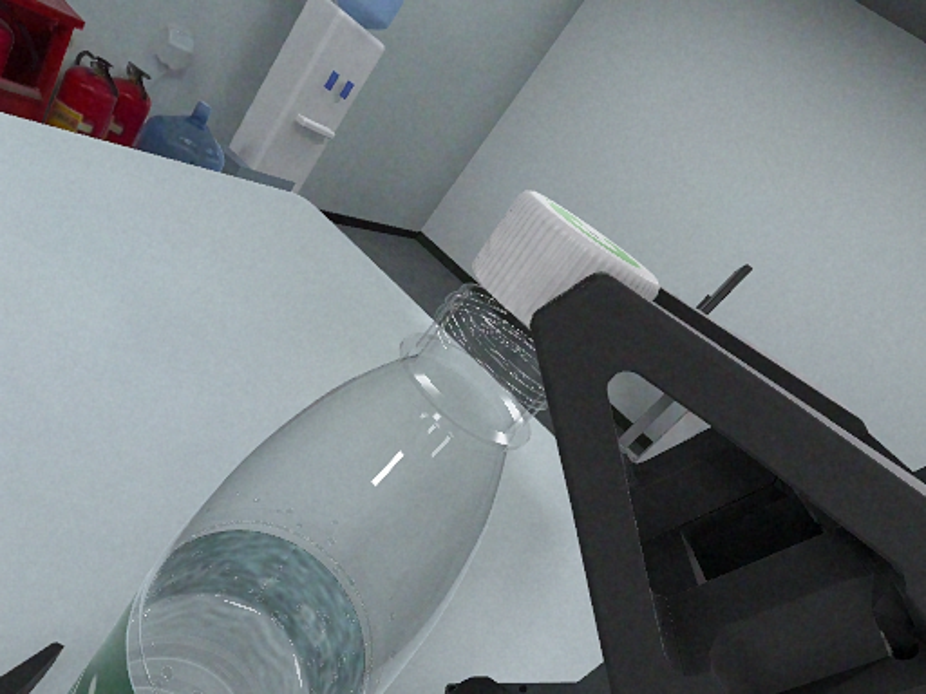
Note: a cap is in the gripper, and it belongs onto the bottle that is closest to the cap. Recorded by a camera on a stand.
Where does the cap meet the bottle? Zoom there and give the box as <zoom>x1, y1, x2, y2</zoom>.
<zoom>400, 230, 620, 450</zoom>
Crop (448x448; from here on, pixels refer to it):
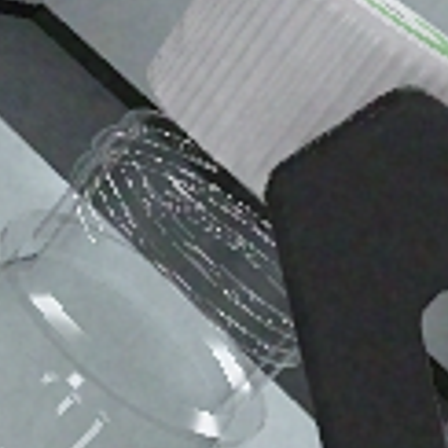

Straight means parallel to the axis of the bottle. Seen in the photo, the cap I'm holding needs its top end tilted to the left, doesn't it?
No

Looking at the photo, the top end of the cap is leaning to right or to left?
left

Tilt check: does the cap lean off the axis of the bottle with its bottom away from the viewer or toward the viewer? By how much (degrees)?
3 degrees away

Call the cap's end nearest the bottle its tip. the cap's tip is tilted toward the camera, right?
no

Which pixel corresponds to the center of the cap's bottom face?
[284, 159]

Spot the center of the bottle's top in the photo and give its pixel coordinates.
[242, 197]

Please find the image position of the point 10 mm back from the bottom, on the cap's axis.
[347, 74]

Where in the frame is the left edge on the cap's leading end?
[152, 62]

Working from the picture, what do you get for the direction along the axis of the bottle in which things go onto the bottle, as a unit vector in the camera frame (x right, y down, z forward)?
[-0.60, 0.74, 0.32]

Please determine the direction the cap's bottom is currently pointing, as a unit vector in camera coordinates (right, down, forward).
[-0.54, 0.76, 0.36]

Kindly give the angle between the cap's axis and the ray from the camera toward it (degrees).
77

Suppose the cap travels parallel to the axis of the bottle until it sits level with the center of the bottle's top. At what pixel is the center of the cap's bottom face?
[250, 199]

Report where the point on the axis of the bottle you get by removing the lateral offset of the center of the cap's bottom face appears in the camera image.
[276, 156]

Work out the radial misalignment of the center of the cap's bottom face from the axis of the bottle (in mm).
1.7
